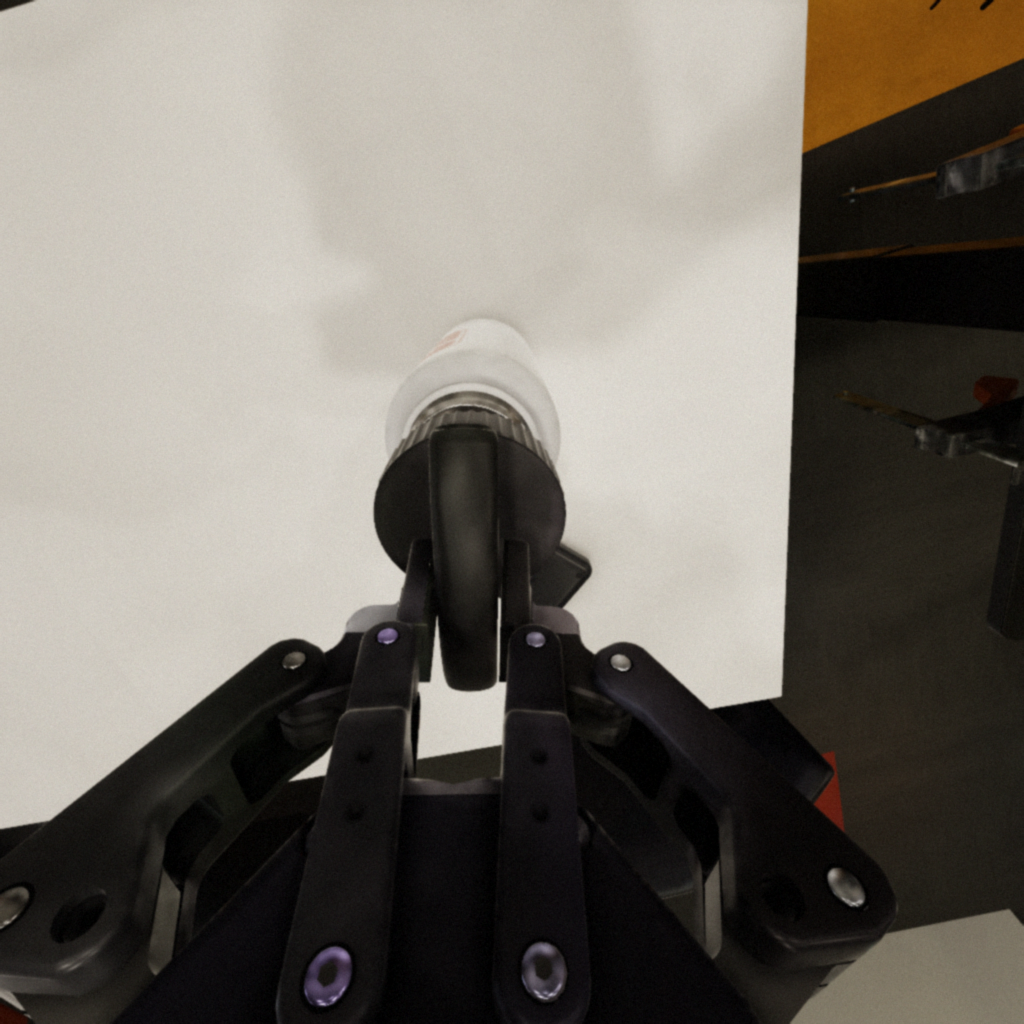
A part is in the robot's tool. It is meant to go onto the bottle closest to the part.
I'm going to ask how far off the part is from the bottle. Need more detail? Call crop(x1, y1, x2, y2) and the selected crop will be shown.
crop(290, 320, 670, 700)
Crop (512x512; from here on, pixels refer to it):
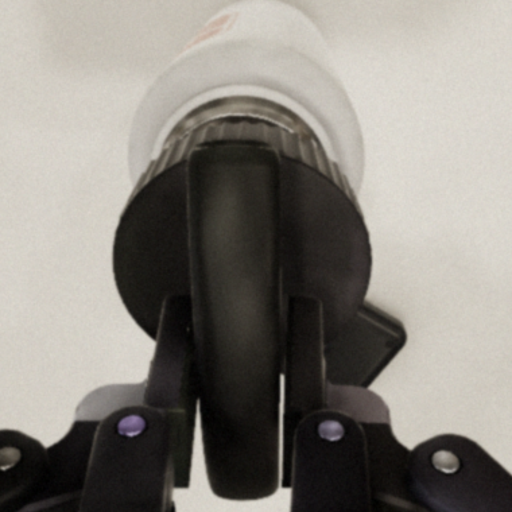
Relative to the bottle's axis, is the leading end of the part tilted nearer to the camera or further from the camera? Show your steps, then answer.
Leading end at (245, 232)
50 mm back along its center line: (240, 336)
If it were straight, that would be at (234, 322)
The difference has a component of 13.2 px further from the camera
At about 3.75 px/mm, that's 13.2 / 3.75 = 3.5 mm
Its back end leans asin(3.5 / 50) = 4° that way, so its leading end points nearer to the camera
So: Nearer
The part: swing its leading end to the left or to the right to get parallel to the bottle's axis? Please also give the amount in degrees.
Right, 2 degrees
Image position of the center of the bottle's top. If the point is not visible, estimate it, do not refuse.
(241, 198)
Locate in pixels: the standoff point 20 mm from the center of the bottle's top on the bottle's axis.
(237, 221)
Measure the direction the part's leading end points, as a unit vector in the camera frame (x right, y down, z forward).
[-0.05, -0.51, 0.86]
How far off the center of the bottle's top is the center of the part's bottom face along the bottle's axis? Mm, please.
26.8 mm
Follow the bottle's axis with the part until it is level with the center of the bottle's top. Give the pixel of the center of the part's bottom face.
(249, 199)
